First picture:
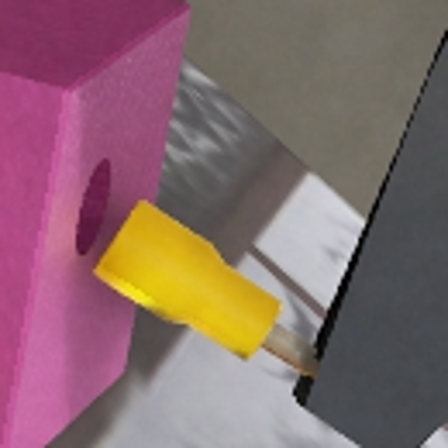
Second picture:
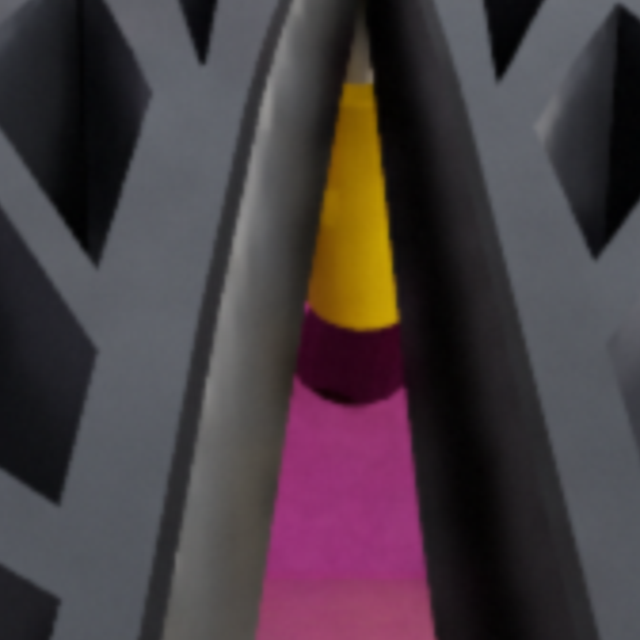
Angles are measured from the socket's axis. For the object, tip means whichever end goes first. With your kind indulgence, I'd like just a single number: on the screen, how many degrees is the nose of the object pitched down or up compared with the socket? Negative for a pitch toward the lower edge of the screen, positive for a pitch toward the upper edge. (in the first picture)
+18°

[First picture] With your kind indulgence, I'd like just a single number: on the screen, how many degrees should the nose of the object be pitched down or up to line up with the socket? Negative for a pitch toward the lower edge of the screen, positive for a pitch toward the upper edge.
-18°

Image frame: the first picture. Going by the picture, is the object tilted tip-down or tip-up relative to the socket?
tip-up

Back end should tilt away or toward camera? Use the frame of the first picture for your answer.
toward

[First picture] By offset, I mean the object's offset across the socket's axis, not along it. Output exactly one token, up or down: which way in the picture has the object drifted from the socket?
down
